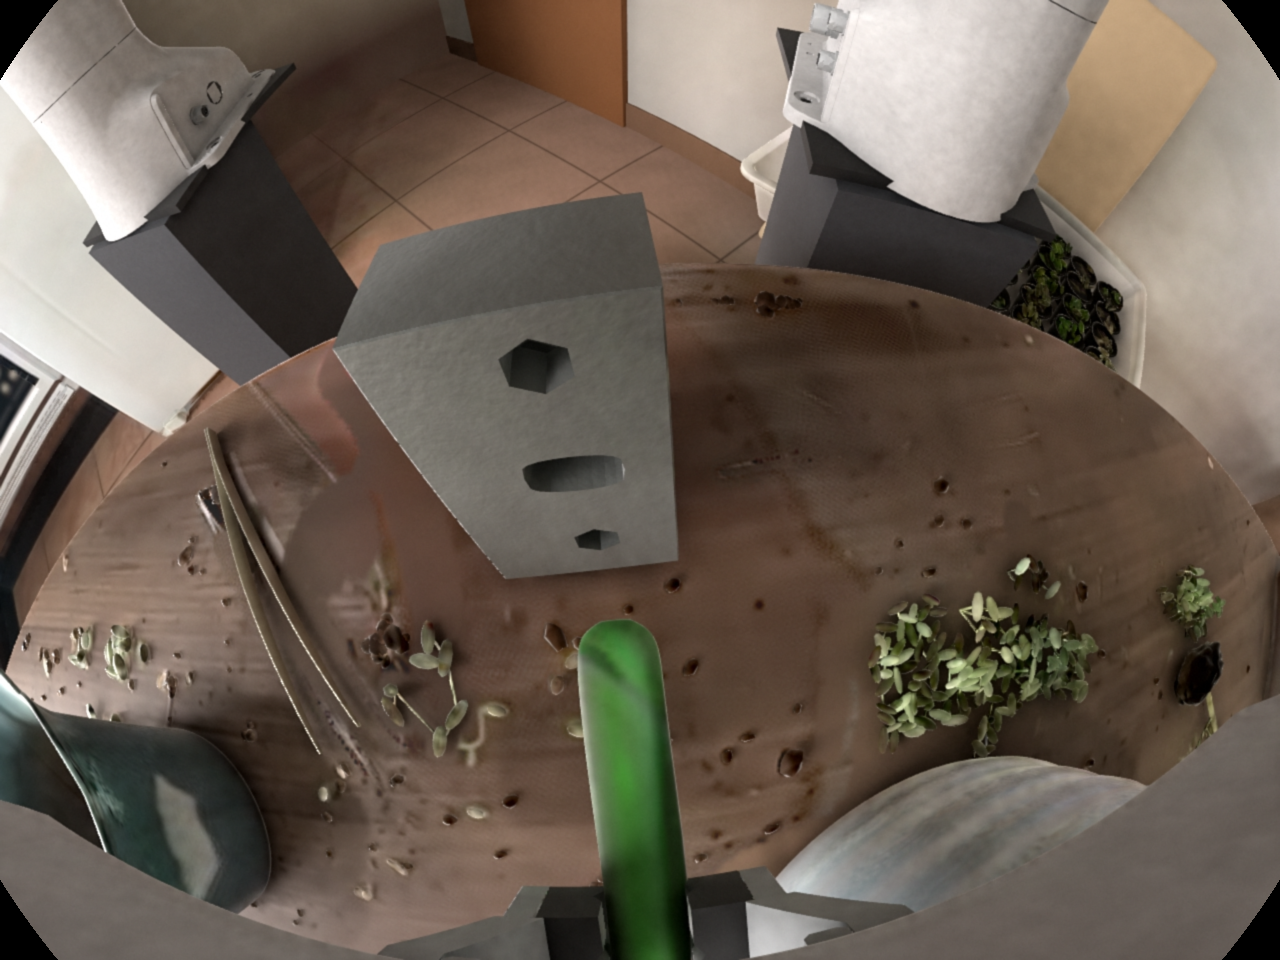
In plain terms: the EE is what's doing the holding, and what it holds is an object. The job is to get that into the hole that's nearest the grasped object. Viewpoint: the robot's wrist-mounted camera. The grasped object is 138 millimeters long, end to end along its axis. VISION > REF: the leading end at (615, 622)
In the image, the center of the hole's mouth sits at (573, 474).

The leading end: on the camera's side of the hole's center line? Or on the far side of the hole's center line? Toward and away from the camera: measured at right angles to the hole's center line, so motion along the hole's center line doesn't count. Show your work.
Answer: Leading end at (615, 622), hole at (573, 474)
Gap along the axis ≈ 30.9 mm
Pushed straight in, it lands at (605, 485)
Its miss has a component of 12.0 px away from the camera
Scale that way ≈ 2.54 px/mm
Offset = 12.0 / 2.54 = 4.7 mm
Final answer: far side
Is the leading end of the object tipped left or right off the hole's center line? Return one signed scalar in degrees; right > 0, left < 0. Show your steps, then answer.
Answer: Leading end at (615, 622)
50 mm back along its center line: (640, 886)
If it were straight, that would be at (639, 886)
The difference has a component of 1.4 px right
At about 5.89 px/mm, that's 1.4 / 5.89 = 0.2 mm
Its back end leans asin(0.2 / 50) = 0° that way
Final answer: 0
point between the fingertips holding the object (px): (648, 913)
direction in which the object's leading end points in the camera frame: [-0.10, -0.84, 0.54]
